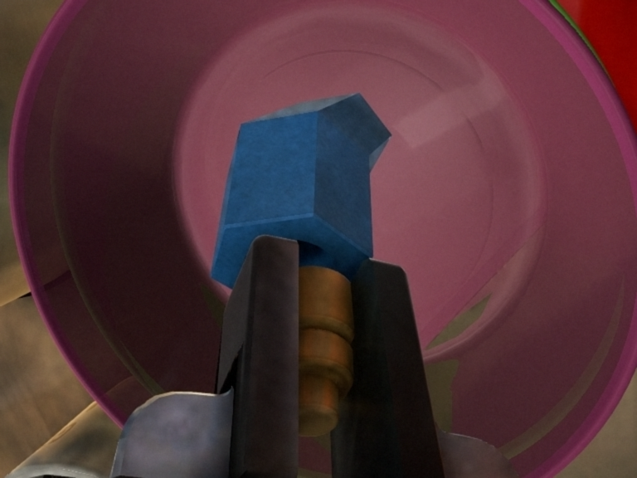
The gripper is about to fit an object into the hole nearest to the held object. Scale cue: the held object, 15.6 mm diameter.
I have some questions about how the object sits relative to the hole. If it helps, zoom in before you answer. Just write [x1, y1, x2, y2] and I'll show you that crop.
[150, 148, 480, 478]
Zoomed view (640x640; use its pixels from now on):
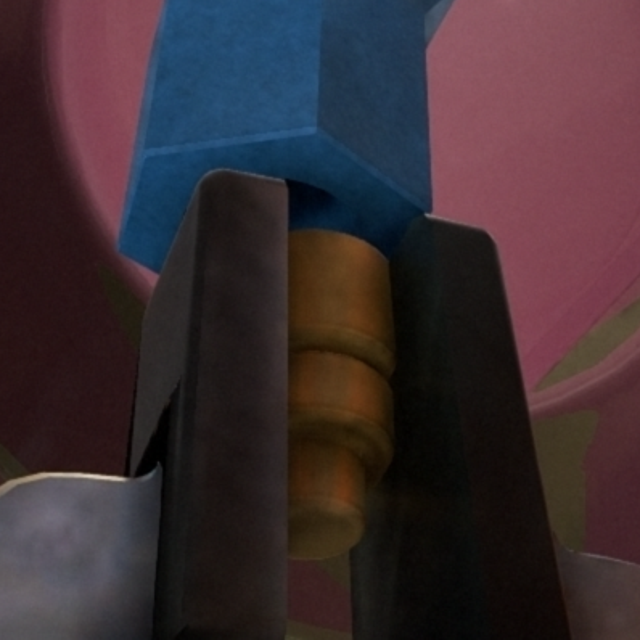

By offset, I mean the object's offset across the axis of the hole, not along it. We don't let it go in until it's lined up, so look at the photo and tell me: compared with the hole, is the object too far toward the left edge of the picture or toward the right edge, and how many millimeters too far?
Toward the right edge, 3.9 mm

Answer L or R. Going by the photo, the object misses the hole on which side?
R

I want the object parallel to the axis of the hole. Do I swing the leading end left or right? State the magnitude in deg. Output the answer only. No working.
1 degree right

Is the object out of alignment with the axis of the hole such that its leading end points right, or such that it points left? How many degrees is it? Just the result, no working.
1 degree left

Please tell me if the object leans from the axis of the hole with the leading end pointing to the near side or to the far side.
far side

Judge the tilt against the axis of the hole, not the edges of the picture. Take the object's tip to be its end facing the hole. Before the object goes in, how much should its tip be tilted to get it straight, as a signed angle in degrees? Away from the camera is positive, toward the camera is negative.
-8°

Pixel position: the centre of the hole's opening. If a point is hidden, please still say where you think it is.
(269, 234)

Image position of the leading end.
(310, 286)

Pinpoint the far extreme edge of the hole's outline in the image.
(268, 285)

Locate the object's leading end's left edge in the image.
(222, 283)

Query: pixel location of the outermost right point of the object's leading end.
(398, 289)

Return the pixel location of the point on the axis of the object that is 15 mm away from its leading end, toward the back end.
(309, 429)

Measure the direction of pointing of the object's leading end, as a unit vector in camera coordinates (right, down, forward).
[-0.01, -0.68, 0.73]

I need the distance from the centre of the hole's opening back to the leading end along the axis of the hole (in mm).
5.5

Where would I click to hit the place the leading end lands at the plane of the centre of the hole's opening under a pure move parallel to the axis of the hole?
(312, 236)
